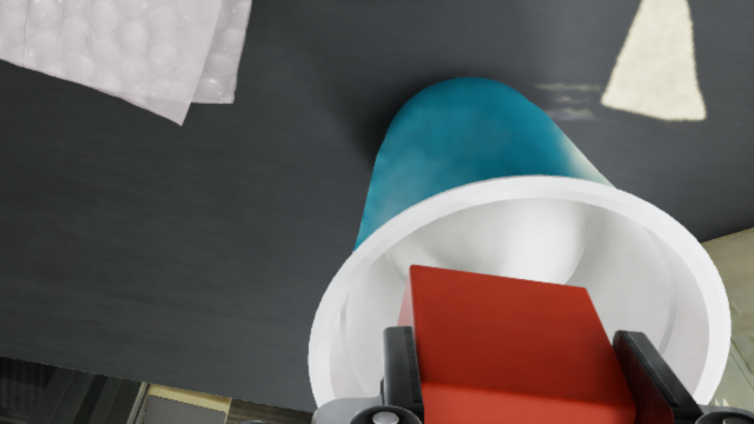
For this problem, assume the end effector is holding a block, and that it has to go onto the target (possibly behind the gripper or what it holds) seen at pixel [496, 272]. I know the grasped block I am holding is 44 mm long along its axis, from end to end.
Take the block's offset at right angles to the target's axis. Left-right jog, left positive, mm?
-9 mm
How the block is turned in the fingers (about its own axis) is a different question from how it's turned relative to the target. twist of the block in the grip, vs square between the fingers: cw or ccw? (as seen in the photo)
cw
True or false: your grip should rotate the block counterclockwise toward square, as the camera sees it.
True
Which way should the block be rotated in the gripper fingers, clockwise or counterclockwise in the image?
Counterclockwise
